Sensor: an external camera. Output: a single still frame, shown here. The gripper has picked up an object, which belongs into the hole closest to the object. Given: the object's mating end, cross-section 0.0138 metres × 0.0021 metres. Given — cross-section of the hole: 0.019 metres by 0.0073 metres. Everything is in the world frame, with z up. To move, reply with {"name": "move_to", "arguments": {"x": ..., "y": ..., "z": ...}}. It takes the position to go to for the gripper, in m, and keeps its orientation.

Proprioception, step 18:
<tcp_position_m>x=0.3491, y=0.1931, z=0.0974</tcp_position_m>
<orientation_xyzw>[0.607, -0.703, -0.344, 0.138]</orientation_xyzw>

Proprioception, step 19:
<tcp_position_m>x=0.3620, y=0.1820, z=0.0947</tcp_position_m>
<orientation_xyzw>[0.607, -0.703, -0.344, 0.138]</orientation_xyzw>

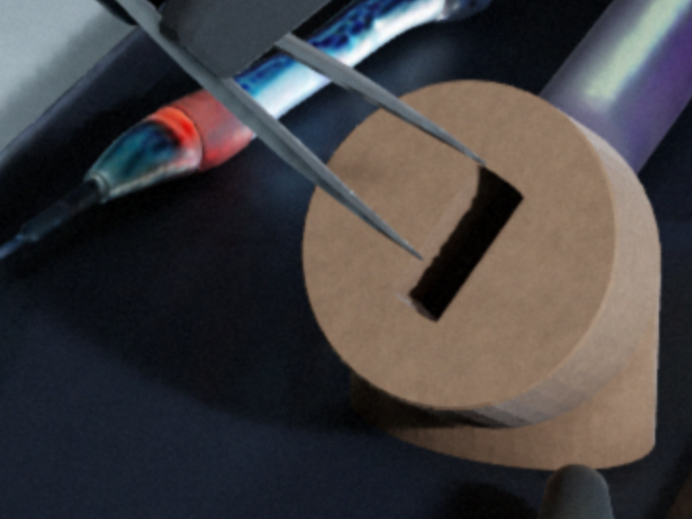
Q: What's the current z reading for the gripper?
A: 0.0947 m
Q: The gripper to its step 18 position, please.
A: {"name": "move_to", "arguments": {"x": 0.3491, "y": 0.1931, "z": 0.0974}}
